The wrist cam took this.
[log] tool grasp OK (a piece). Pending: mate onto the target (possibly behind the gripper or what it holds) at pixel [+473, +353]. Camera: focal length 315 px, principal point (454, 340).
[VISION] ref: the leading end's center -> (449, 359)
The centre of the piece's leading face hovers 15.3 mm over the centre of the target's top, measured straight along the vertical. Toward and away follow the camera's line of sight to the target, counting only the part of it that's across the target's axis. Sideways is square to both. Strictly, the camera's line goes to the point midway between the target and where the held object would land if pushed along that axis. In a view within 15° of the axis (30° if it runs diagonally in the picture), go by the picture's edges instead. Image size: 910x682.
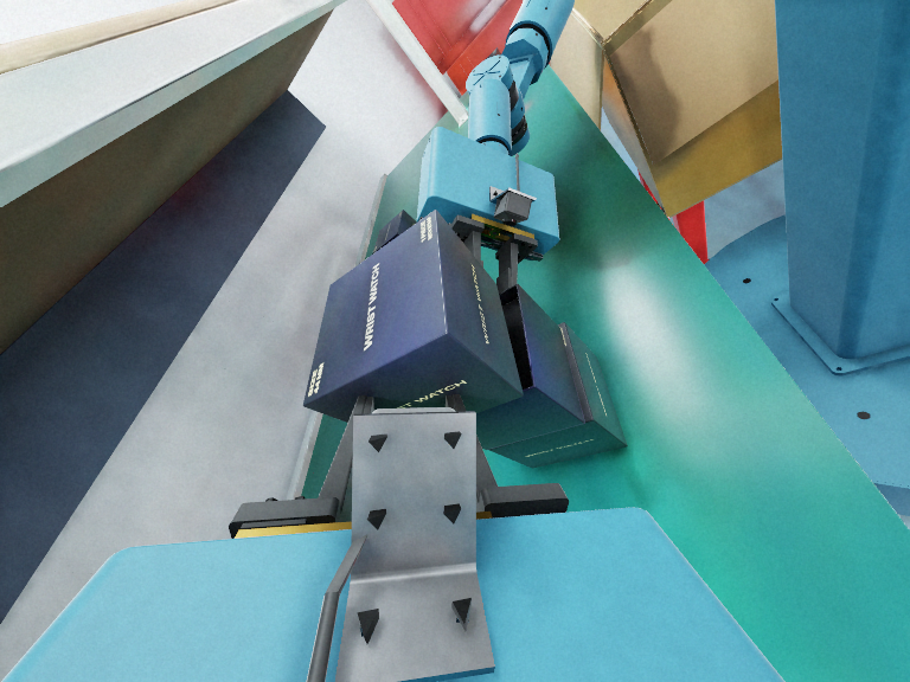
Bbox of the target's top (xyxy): [427, 281, 536, 427]
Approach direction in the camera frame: [0.66, 0.46, 0.60]
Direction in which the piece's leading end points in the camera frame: [0.56, 0.46, 0.68]
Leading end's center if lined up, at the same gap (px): (459, 343)
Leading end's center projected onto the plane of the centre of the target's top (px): (463, 368)
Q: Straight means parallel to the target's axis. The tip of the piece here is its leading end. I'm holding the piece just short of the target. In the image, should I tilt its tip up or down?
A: Up
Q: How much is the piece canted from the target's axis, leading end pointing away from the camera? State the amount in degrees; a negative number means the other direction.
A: 7
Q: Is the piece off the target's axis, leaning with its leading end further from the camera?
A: Yes
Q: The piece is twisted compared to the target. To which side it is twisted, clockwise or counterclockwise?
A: Counterclockwise
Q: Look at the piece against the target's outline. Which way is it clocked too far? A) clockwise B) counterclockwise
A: B
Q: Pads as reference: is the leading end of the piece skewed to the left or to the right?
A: Right
